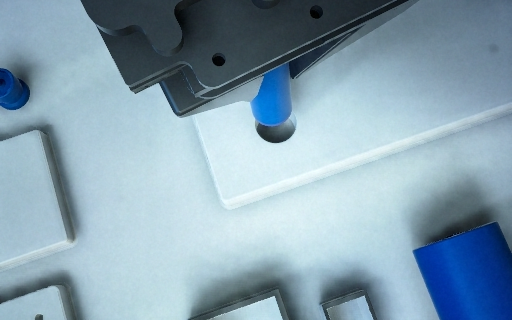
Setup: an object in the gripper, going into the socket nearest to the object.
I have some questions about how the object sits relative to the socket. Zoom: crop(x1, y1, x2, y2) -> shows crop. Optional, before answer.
crop(190, 50, 320, 180)
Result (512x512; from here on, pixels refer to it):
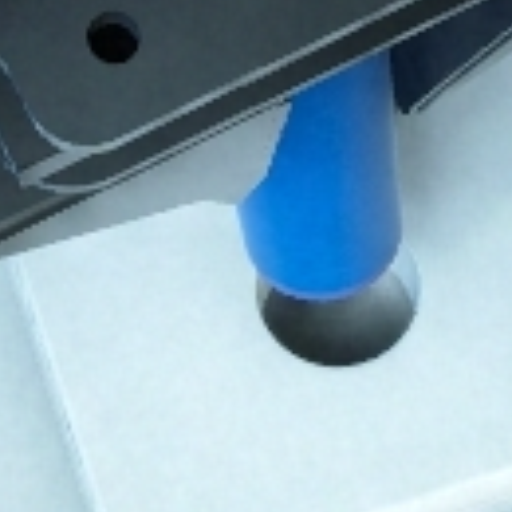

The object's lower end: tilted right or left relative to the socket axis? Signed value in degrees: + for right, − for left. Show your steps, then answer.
Lower end at (322,229)
20 mm back along its center line: (308,136)
If it were straight, that would be at (320,161)
The difference has a component of 11.5 px left
At about 10.88 px/mm, that's 11.5 / 10.88 = 1.1 mm
Its rear end leans asin(1.1 / 20) = 3° that way, so its lower end points right
=> 3

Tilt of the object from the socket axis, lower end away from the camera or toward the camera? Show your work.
If it were straight, the object would be seen about 18° from end-on
It's seen about 25° from end-on
Its rear end leans 25 - 18 = 7° away from the camera, so its lower end points toward the camera
=> toward

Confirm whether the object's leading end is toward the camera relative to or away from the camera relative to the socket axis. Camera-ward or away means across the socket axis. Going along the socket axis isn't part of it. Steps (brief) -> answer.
Lower end at (322,229), socket at (337,287)
Gap along the axis ≈ 8.0 mm
Pushed straight in, it lands at (323,253)
Its miss has a component of 34.1 px away from the camera
Scale that way ≈ 9.24 px/mm
Offset = 34.1 / 9.24 = 3.7 mm
=> away
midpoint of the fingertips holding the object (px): (289,95)
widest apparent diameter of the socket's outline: 163 px
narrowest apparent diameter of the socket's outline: 155 px
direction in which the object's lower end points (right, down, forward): [0.09, 0.34, 0.94]
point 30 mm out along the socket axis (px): (336,191)
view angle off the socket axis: 17°
